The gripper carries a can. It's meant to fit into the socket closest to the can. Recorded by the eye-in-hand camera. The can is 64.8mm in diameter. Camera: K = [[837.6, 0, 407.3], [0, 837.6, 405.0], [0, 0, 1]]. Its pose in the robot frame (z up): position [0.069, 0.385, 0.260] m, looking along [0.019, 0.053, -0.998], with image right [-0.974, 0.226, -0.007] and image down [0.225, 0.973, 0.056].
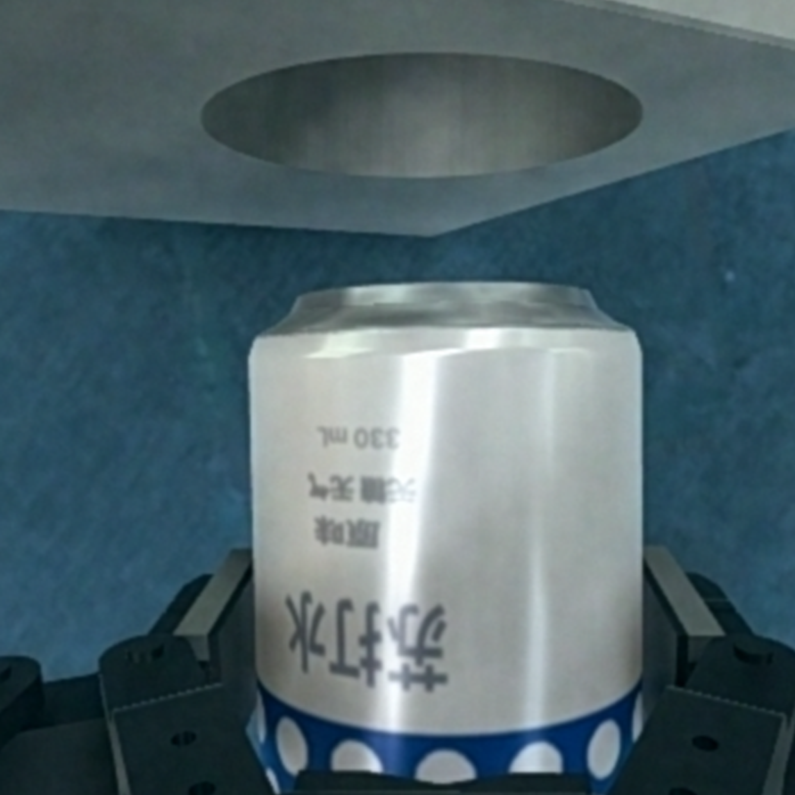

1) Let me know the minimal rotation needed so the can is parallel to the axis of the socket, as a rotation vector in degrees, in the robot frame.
[-1, 0, 0]
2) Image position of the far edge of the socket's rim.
(423, 177)
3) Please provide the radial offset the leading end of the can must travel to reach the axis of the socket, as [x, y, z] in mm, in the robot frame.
[3.5, -0.8, 8.2]
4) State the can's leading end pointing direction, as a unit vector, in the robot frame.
[-0.21, -0.98, -0.01]
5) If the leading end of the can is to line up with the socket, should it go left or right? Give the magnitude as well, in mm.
3.4 mm left
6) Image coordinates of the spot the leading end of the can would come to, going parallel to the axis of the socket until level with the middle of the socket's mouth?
(441, 143)
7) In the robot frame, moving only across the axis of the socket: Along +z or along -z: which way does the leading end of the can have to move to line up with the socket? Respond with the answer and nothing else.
+z
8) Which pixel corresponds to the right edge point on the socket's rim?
(636, 127)
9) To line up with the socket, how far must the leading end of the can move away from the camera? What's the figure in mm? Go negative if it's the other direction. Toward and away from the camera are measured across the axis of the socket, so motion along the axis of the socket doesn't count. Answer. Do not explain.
-8.3
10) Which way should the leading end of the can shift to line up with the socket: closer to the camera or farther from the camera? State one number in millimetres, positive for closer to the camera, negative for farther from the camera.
8.3
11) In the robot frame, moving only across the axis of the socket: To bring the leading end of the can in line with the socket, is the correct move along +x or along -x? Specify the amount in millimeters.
3.5 mm +x
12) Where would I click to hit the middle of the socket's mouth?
(420, 130)
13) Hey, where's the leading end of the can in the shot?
(442, 295)
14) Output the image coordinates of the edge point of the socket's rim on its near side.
(416, 52)
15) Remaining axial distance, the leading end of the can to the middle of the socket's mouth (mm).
25.3 mm
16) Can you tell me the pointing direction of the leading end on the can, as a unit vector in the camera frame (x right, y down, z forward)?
[-0.01, -1.00, -0.05]
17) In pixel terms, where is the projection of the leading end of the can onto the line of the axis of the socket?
(421, 291)
